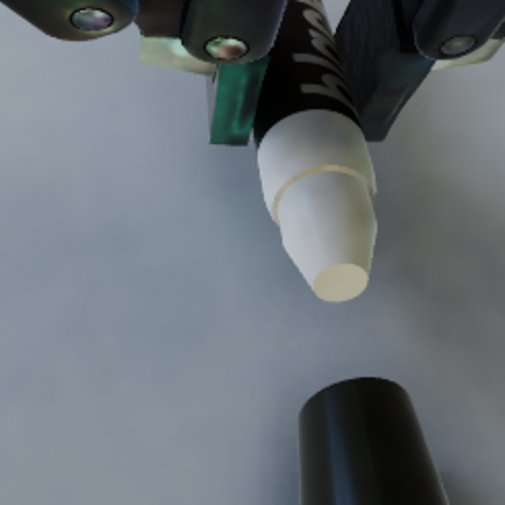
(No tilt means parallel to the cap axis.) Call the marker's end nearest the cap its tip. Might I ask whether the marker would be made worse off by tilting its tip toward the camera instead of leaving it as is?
No

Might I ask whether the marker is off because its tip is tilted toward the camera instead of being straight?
No

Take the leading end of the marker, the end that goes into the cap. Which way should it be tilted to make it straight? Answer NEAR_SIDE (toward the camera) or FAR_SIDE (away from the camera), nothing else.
NEAR_SIDE

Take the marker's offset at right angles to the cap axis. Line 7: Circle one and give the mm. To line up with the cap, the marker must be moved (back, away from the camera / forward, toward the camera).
Back, away from the camera, 9.1 mm

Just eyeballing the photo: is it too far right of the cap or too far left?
It's too far right.

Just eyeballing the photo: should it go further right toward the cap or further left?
It should go further left.
